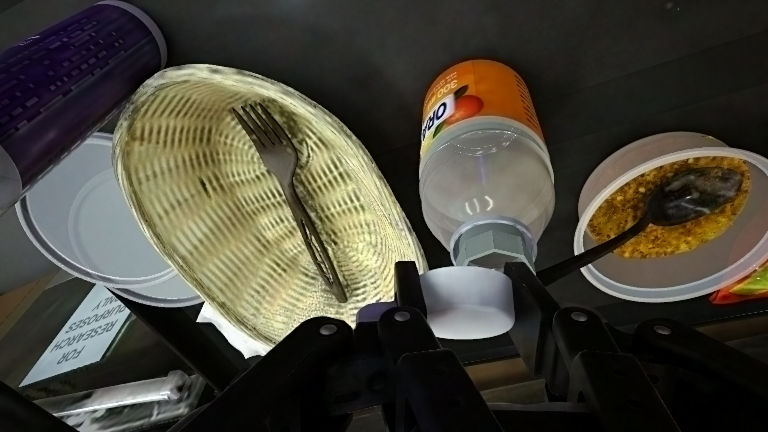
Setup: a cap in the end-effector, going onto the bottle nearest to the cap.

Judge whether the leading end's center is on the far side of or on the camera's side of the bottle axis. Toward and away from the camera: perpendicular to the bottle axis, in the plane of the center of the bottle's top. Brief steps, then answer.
Leading end at (461, 285), bottle at (496, 277)
Gap along the axis ≈ 12.9 mm
Pushed straight on, it lands at (459, 259)
Its miss has a component of 20.8 px towards the camera
Scale that way ≈ 1.95 px/mm
Offset = 20.8 / 1.95 = 10.7 mm
So: Camera's side
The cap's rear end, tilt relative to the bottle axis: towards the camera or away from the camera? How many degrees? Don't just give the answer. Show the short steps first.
Leading end at (461, 285)
10 mm back along its center line: (462, 314)
If it were straight, that would be at (462, 308)
The difference has a component of 7.4 px away from the camera
At about 2.02 px/mm, that's 7.4 / 2.02 = 3.7 mm
Its rear end leans asin(3.7 / 10) = 22° that way, so its leading end points towards the camera
So: 22 degrees away
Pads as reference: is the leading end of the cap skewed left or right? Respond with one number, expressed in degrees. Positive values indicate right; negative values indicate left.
3
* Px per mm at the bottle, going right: 2.8
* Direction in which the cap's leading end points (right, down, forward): [0.05, -0.87, 0.50]
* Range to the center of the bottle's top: 18.5 cm
